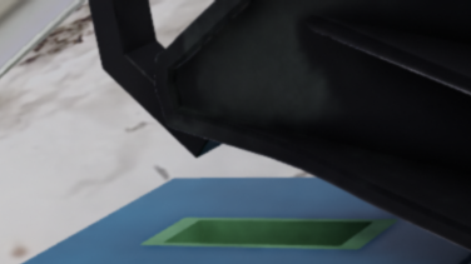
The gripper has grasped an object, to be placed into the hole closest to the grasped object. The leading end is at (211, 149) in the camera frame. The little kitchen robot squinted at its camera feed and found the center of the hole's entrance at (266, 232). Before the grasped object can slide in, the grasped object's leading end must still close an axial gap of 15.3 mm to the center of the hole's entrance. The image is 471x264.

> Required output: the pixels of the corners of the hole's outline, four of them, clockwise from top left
(162, 242), (199, 220), (373, 221), (340, 246)

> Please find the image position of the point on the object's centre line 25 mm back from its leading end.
(184, 12)

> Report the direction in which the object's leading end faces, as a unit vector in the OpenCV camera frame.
[0.19, 0.94, 0.29]

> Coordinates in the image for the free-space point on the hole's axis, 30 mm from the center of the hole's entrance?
(237, 67)

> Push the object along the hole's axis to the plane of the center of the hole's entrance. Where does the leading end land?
(226, 230)

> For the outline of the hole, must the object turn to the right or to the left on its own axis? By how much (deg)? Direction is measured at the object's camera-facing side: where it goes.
Right, 2°

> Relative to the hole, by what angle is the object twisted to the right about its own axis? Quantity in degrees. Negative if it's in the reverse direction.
-2

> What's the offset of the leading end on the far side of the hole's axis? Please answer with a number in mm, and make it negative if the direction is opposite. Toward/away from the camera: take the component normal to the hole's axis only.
+5

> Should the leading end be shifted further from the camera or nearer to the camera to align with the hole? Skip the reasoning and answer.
Nearer

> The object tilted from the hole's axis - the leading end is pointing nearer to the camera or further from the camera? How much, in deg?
Further, 1°
